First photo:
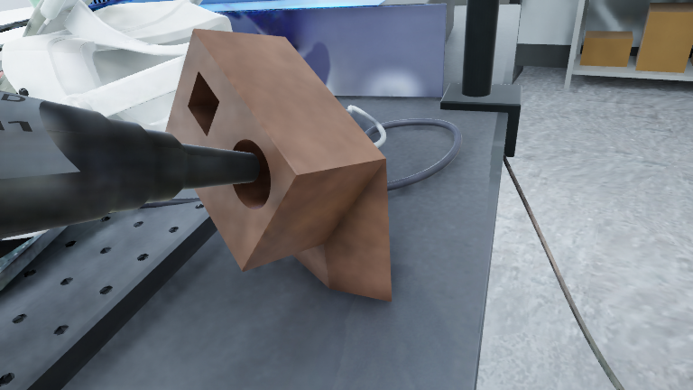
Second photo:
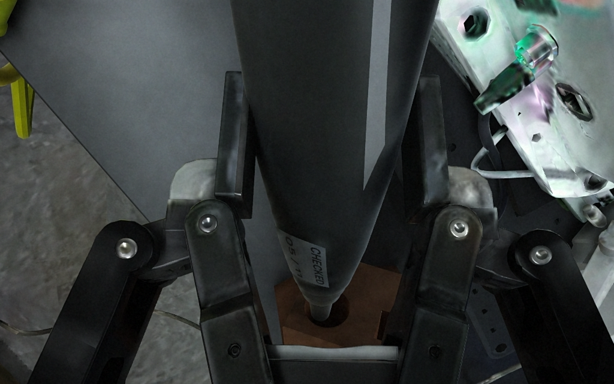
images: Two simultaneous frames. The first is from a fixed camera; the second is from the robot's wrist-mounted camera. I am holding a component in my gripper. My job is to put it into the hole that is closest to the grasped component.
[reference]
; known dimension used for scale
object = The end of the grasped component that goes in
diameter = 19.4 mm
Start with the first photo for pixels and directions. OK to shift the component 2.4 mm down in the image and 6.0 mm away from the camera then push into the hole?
No. Swing the component's tail end 8° down in the image and 5° away from the camera, pivoting on its leading end. Then make that move, and guide it straight in.
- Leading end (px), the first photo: (250, 167)
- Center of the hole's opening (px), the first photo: (249, 174)
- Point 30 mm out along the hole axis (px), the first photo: (167, 188)
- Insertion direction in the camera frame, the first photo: [0.69, -0.18, 0.70]
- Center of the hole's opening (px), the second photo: (327, 307)
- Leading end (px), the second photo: (320, 312)
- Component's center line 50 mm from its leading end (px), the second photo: (321, 267)
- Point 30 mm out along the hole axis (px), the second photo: (328, 274)
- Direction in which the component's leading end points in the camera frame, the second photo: [0.01, 0.62, 0.79]
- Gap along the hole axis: 2.9 mm
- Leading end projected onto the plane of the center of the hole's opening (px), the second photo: (320, 315)
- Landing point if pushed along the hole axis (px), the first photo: (257, 166)
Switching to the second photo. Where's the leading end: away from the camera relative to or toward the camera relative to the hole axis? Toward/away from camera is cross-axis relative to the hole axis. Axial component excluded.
Toward
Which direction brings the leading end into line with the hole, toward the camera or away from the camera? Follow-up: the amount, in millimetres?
Away, 5.3 mm
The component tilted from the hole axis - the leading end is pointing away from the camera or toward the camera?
Away
